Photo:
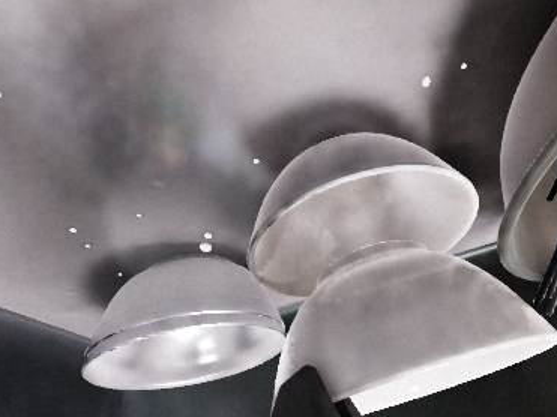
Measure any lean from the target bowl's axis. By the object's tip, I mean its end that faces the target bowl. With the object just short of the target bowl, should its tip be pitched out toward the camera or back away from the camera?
Back away from the camera

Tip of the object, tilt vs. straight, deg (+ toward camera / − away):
2.3°
